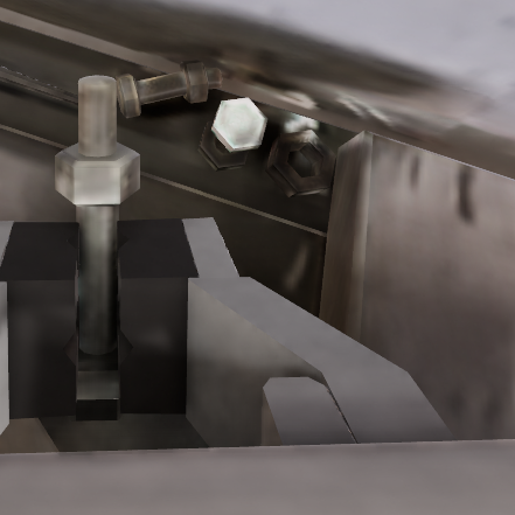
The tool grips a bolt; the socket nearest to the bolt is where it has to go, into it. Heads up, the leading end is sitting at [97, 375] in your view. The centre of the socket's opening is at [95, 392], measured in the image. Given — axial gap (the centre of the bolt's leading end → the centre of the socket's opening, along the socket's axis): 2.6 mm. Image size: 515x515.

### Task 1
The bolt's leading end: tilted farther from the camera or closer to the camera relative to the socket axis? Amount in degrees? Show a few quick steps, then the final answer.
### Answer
If it were straight, the bolt would be seen about 57° from end-on
It's seen about 54° from end-on
Its rear end leans 57 - 54 = 3° closer to the camera, so its leading end points farther from the camera
Final answer: 3 deg farther
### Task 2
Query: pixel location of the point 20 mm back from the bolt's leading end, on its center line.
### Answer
[97, 243]
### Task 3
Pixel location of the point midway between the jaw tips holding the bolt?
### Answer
[98, 259]
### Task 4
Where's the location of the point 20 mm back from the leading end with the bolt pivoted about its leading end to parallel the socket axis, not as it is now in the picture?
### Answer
[97, 239]
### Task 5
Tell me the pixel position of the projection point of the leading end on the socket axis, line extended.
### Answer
[95, 374]
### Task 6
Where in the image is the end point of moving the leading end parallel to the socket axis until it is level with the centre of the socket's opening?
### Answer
[97, 393]
